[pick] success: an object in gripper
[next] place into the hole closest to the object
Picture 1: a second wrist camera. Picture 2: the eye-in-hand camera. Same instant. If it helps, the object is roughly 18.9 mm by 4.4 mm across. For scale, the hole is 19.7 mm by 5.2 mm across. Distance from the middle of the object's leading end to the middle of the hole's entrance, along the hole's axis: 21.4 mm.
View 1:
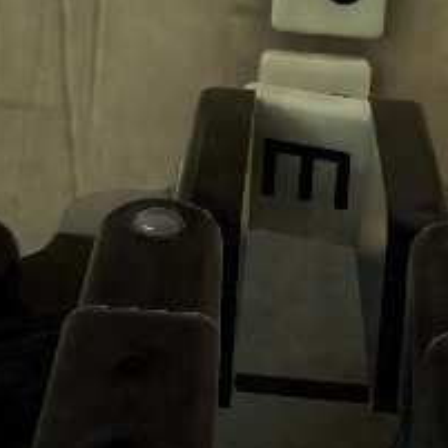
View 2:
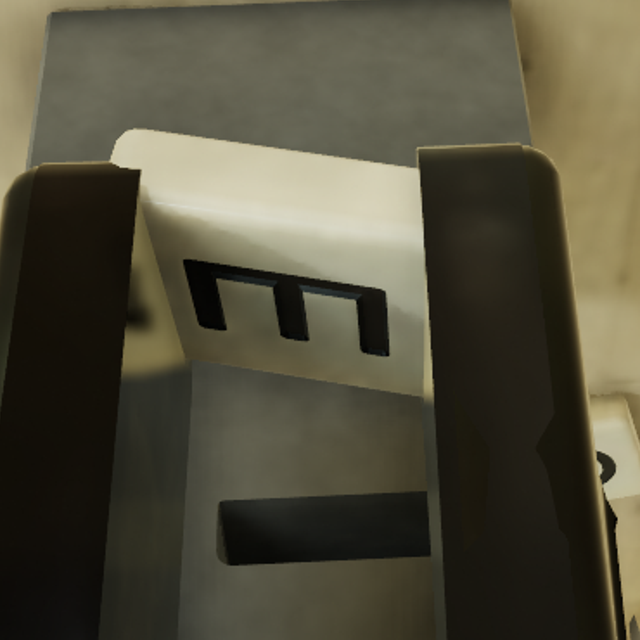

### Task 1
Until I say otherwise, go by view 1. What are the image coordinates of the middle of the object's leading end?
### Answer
(302, 231)

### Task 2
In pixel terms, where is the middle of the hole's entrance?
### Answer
(309, 388)

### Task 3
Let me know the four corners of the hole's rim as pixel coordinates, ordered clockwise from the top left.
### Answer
(235, 372), (381, 386), (385, 405), (234, 391)

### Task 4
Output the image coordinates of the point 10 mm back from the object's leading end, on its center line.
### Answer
(307, 162)

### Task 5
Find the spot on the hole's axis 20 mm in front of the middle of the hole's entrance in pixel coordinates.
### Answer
(322, 244)

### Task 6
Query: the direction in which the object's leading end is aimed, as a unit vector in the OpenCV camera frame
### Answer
[-0.05, 0.96, 0.29]

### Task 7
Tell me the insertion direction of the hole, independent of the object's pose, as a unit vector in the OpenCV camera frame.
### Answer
[-0.08, 0.99, 0.13]

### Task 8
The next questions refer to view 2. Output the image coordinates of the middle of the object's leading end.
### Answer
(303, 349)

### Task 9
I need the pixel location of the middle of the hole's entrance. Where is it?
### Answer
(355, 526)

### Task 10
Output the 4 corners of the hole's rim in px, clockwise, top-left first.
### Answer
(217, 500), (490, 488), (497, 553), (215, 566)

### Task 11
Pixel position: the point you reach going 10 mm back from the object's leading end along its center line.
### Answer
(292, 268)

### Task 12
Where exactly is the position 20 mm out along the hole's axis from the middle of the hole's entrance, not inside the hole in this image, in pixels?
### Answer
(349, 361)

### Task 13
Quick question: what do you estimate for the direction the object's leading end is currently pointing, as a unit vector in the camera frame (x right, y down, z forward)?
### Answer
[0.03, 0.56, 0.83]

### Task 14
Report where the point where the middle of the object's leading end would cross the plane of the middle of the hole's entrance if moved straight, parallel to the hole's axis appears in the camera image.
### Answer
(316, 527)

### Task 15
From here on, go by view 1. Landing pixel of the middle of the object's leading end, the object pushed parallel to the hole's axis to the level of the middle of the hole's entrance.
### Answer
(288, 386)

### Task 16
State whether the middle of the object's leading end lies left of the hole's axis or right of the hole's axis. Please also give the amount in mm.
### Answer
left, 2.8 mm

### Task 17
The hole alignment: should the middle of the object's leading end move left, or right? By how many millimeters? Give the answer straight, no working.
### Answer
right, 2.8 mm

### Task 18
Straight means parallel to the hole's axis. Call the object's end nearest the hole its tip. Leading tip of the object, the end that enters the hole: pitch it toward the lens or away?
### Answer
Toward the lens

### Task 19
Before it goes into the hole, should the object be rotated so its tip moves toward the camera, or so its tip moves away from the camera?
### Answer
It should be rotated so its tip moves toward the camera.

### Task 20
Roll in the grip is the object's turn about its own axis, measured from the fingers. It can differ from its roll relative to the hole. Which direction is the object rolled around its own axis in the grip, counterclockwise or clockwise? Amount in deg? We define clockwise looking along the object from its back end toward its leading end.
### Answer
clockwise, 12°

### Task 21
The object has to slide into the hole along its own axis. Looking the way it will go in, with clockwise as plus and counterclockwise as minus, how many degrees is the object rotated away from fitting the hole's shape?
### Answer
+13°

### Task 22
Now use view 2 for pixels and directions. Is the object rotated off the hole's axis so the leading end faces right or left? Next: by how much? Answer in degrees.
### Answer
right, 1°

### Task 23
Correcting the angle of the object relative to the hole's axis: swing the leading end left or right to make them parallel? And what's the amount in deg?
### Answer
left, 1°
